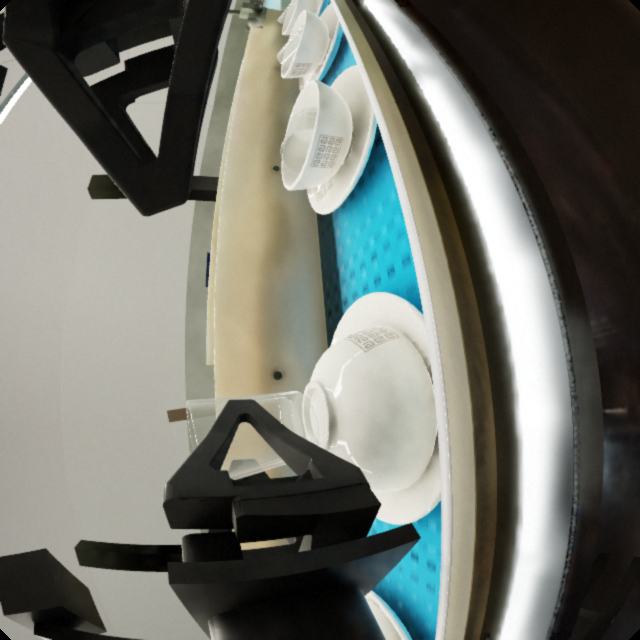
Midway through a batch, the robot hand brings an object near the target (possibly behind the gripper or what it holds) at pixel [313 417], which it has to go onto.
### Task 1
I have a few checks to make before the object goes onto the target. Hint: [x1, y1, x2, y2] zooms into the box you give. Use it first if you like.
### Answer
[140, 310, 380, 550]
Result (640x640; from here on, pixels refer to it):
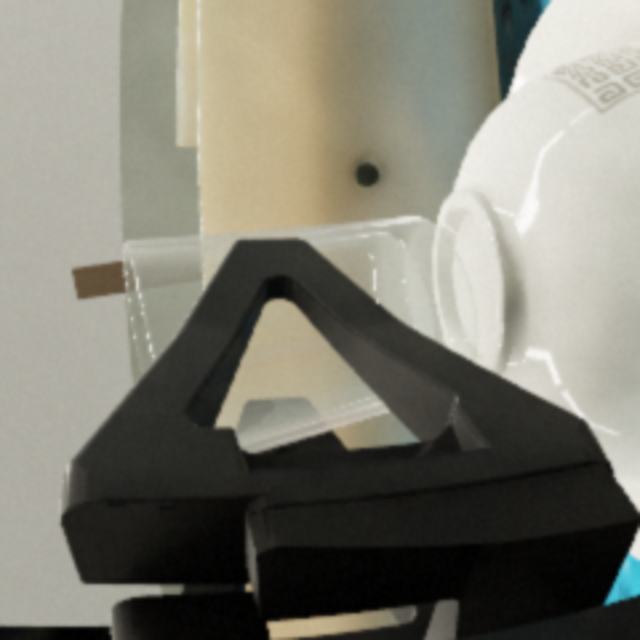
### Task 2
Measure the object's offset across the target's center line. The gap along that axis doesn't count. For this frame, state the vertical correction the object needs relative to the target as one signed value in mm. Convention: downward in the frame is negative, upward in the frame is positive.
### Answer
+2.7 mm
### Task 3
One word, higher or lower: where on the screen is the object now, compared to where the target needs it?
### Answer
lower
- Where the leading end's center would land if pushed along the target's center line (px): (467, 298)
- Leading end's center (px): (438, 301)
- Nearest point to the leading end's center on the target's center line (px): (434, 289)
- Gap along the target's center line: 6.9 mm
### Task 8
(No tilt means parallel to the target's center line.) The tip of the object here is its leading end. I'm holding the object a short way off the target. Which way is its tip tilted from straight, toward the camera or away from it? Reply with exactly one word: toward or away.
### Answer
away
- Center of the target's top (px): (463, 287)
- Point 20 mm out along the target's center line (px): (379, 294)
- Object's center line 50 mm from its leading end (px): (222, 345)
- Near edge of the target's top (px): (500, 282)
